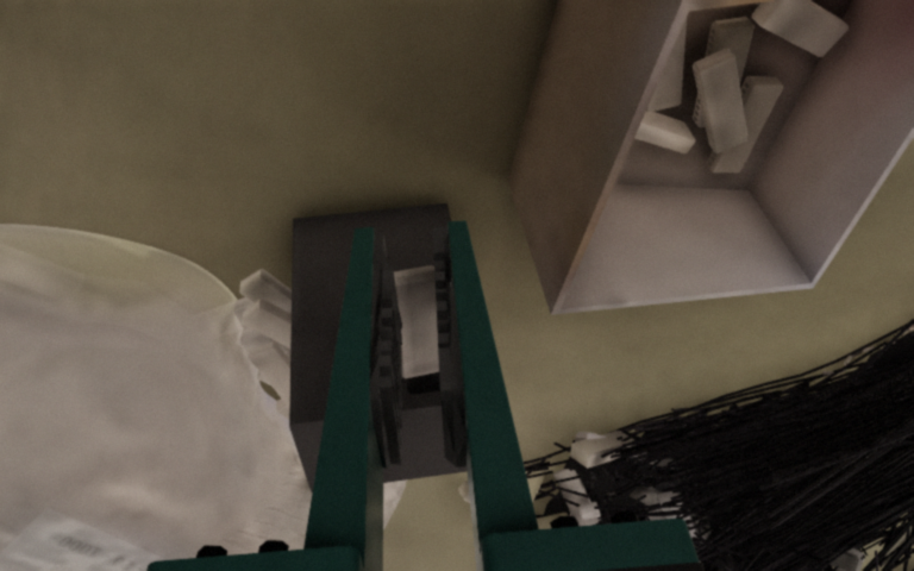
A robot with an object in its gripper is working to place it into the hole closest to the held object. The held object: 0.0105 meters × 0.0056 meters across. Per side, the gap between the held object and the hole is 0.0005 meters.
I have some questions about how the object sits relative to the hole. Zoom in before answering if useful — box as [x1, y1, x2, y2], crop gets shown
[320, 250, 530, 460]
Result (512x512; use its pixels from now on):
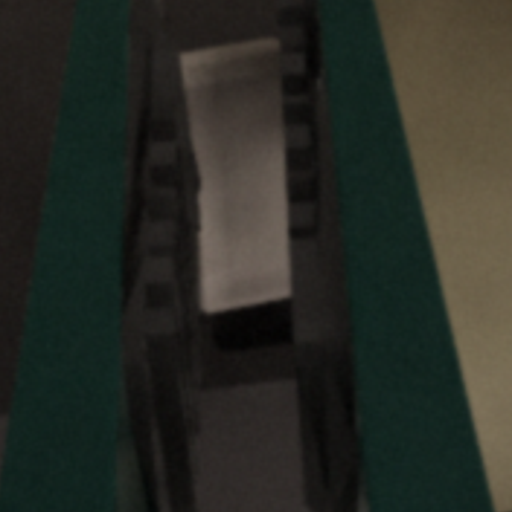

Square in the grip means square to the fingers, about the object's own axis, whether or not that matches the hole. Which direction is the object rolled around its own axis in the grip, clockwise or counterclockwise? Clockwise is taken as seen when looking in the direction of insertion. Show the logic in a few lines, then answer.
Across its leading end, its midline runs from [197, 299] to [293, 280]
Square in the fingers, that would run from [196, 292] to [295, 287]
So it's rolled about 11° counterclockwise
Answer: Counterclockwise

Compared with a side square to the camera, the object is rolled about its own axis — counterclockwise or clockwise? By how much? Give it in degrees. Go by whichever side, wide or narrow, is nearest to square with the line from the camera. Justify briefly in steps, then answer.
Across its leading end, its midline runs from [197, 299] to [293, 280]
Square to the camera, that would run from [196, 293] to [295, 286]
So it's rolled about 10° counterclockwise
Answer: Counterclockwise, 10°

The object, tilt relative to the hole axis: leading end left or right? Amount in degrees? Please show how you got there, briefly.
Leading end at [245, 290]
30 mm back along its center line: [232, 76]
If it were straight, that would be at [231, 98]
The difference has a component of 2.7 px right
At about 10.67 px/mm, that's 2.7 / 10.67 = 0.3 mm
Its back end leans asin(0.3 / 30) = 1° that way, so its leading end points left
Answer: Left, 1°

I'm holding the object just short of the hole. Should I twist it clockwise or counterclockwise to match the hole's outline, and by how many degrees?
Clockwise, 7 degrees.

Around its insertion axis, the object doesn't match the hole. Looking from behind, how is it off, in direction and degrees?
Counter-clockwise by 7°

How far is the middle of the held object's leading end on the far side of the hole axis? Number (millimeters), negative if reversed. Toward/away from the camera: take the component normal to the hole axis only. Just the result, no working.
3.2

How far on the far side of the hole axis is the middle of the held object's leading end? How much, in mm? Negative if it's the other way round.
3.2
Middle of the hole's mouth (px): [266, 320]
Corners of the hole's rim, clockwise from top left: [208, 301], [316, 288], [324, 339], [214, 353]
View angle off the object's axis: 42°
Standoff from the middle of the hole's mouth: 1.3 mm
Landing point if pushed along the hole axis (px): [246, 297]
